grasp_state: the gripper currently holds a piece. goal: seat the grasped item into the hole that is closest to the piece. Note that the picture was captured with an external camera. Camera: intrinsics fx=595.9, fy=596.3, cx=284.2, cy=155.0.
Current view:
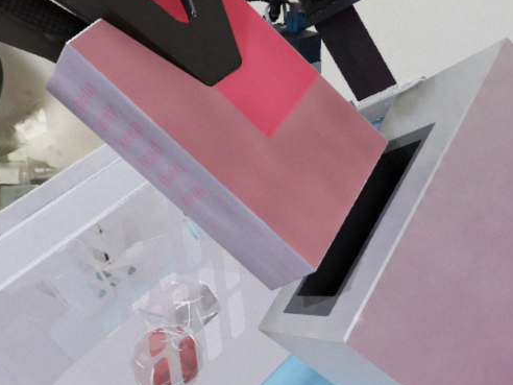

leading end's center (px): [333, 212]
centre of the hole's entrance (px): [359, 217]
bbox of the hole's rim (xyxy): [296, 138, 422, 296]
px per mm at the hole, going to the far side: 1.3
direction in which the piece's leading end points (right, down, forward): [0.72, 0.68, 0.15]
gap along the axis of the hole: 9.0 mm
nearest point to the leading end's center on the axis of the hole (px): [334, 197]
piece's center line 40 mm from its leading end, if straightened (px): [209, 113]
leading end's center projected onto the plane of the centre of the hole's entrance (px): [359, 233]
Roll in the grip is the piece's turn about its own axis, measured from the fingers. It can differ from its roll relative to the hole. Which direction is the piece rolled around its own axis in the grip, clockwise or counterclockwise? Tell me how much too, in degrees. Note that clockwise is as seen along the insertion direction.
counterclockwise, 0.3°
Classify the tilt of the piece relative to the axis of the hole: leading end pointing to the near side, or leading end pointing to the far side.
near side
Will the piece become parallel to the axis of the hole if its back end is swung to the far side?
no
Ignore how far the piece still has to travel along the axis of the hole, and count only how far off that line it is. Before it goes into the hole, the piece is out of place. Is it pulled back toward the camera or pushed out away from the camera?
Pulled back
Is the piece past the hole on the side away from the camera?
No
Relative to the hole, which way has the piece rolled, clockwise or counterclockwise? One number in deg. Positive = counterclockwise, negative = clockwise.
15.4
